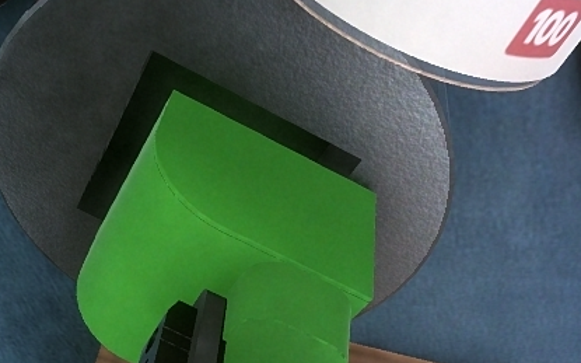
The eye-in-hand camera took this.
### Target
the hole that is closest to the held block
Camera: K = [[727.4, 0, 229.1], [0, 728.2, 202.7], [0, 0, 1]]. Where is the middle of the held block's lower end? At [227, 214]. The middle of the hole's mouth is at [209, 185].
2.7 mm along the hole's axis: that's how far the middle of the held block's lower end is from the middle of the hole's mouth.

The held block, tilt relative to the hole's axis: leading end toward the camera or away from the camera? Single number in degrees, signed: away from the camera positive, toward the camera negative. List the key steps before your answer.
If it were straight, the held block would be seen about 41° from end-on
It's seen about 43° from end-on
Its tail end leans 43 - 41 = 2° away from the camera, so its leading end points toward the camera
So: -2

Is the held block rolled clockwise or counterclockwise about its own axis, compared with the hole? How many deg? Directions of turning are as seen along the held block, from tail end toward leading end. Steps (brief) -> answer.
Across its leading end, its midline runs from [131, 167] to [318, 258]
Matched to the hole, that would run from [131, 168] to [318, 258]
So it's rolled about 0°
So: 0°

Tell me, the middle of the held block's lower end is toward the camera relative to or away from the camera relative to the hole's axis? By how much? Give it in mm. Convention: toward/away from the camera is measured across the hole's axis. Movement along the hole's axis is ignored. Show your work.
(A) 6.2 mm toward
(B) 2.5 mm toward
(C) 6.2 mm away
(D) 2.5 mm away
Leading end at [227, 214], hole at [209, 185]
Gap along the axis ≈ 2.7 mm
Pushed straight in, it lands at [229, 208]
Its miss has a component of 16.4 px away from the camera
Scale that way ≈ 2.64 px/mm
Offset = 16.4 / 2.64 = 6.2 mm
So: C

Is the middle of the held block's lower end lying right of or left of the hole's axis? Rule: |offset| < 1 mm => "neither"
right
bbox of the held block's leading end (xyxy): [97, 88, 376, 313]
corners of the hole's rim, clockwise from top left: [150, 49], [362, 159], [255, 292], [76, 207]
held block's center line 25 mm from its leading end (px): [211, 276]
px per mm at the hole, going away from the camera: 2.7
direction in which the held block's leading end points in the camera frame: [0.17, -0.65, 0.74]
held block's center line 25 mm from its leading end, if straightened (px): [211, 275]
